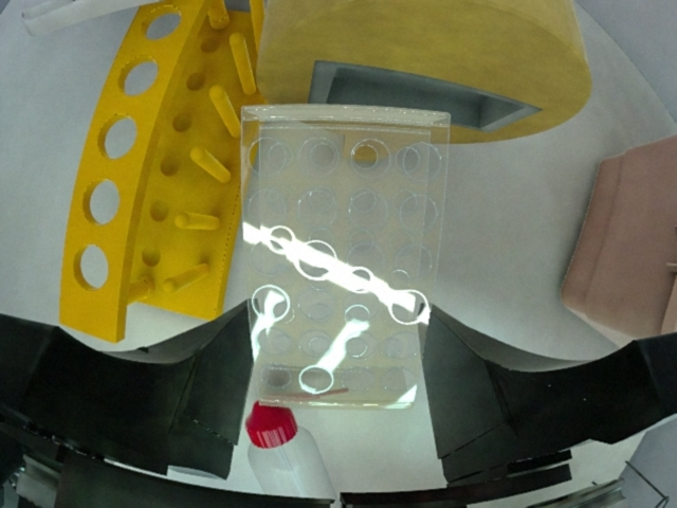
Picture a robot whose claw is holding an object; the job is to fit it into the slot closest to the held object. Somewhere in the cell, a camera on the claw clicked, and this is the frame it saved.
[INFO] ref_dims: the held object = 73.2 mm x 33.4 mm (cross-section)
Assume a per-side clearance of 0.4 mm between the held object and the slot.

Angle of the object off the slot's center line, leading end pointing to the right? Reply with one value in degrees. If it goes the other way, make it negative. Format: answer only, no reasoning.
+1
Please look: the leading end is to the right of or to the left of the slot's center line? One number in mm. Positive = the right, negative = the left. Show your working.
Leading end at (345, 110), slot at (424, 101)
Gap along the axis ≈ 5.9 mm
Pushed straight in, it lands at (346, 96)
Its miss has a component of 78.3 px to the left
Scale that way ≈ 2.57 px/mm
Offset = 78.3 / 2.57 = 30.5 mm
Final answer: -30.5
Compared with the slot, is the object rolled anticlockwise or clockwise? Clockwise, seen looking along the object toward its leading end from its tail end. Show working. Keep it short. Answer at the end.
Across its leading end, its midline runs from (253, 110) to (437, 116)
Matched to the slot, that would run from (250, 109) to (433, 118)
So it's rolled about 9° anticlockwise
Final answer: Anticlockwise
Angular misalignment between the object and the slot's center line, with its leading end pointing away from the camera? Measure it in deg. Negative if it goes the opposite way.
-14
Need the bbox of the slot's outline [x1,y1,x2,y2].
[325, 66, 525, 128]
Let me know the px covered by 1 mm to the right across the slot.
2.5
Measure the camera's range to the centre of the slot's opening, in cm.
13.6 cm
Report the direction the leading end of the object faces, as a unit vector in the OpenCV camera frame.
[0.03, -0.95, -0.31]
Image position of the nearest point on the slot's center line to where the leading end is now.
(424, 114)
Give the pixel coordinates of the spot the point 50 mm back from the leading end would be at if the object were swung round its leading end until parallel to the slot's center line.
(339, 238)
